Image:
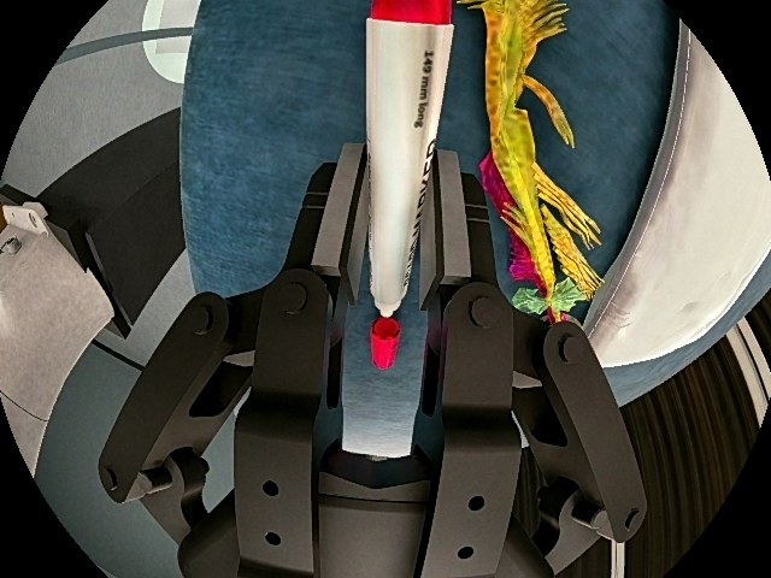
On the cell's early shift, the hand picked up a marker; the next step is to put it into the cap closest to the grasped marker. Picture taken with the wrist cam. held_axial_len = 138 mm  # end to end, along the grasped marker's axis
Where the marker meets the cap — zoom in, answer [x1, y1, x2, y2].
[300, 250, 430, 380]
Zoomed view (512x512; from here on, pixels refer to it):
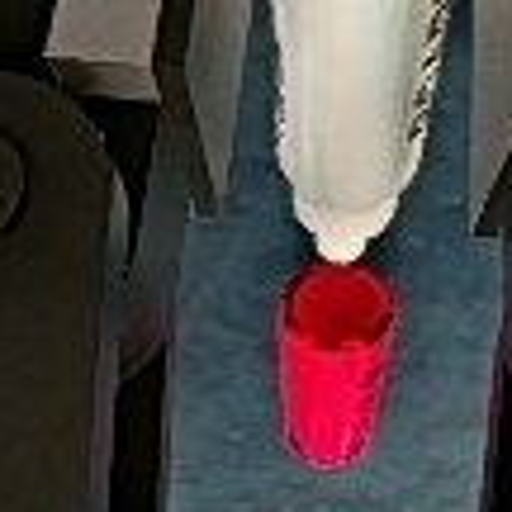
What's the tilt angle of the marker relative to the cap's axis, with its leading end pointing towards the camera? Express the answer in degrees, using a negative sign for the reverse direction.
-14
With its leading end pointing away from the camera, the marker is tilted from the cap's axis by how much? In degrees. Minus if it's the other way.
14
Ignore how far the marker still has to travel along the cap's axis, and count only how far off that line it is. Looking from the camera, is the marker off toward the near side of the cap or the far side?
Near side
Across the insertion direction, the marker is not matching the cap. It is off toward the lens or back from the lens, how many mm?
Toward the lens, 2.8 mm.
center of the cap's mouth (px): (336, 305)
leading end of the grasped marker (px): (338, 261)
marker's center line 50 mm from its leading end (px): (356, 52)
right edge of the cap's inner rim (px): (380, 308)
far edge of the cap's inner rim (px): (339, 270)
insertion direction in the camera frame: [-0.04, 0.68, 0.73]
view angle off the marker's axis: 23°
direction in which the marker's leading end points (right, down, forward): [-0.03, 0.48, 0.87]
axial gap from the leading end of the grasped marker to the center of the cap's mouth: 14.3 mm
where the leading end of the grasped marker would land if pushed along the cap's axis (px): (334, 321)
